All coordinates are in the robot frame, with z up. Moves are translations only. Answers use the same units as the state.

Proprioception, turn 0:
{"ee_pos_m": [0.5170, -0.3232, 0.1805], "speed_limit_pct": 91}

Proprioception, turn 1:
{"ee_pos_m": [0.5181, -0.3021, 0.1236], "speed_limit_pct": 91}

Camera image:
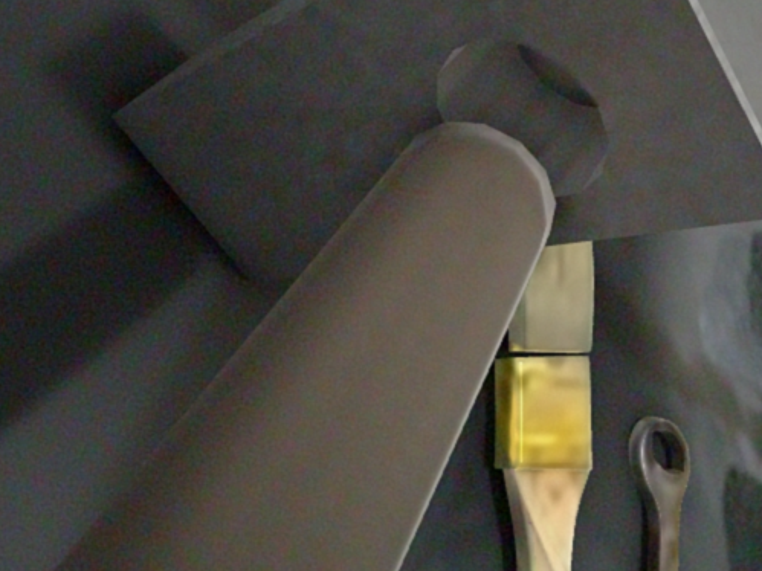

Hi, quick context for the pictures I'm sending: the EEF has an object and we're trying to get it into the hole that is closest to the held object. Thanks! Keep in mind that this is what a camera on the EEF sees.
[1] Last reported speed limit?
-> 91%
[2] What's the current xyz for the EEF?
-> [0.5181, -0.3021, 0.1236]
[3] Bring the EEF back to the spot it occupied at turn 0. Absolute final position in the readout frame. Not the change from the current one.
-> [0.5170, -0.3232, 0.1805]
